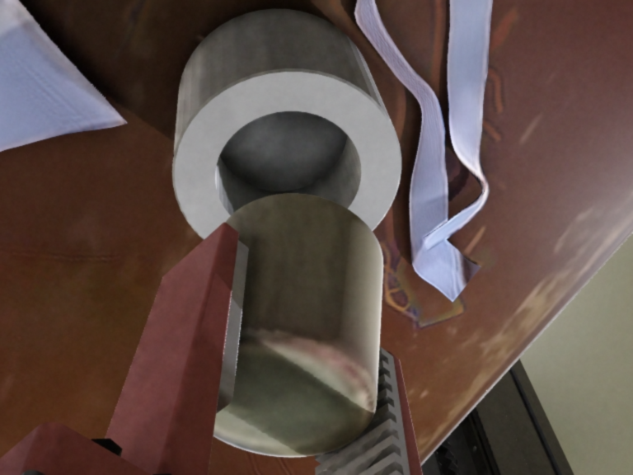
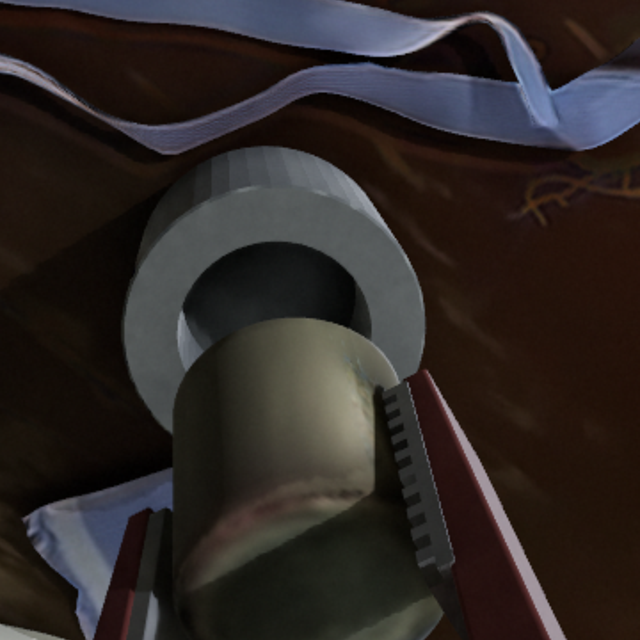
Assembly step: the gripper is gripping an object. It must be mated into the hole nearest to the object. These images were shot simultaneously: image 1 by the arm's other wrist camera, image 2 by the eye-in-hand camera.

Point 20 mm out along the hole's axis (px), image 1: (295, 220)
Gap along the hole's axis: 34.2 mm
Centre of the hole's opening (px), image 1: (288, 177)
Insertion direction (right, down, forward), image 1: [-0.11, -0.58, 0.81]
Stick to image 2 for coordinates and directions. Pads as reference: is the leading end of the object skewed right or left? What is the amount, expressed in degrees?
0 degrees
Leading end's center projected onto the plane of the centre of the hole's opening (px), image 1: (287, 179)
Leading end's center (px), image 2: (287, 408)
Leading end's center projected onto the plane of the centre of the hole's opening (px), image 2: (276, 337)
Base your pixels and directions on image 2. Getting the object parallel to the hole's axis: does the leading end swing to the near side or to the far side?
Far side
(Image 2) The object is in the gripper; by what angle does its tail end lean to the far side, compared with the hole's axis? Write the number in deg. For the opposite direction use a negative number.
13
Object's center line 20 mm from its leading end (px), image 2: (300, 490)
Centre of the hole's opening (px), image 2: (275, 335)
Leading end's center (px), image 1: (299, 256)
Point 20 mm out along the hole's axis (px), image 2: (281, 373)
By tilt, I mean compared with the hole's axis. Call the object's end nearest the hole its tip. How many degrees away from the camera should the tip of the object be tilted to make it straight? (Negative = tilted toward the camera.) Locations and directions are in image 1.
4°
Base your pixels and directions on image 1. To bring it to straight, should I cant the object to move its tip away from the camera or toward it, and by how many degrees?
Tip away from the camera, 4°
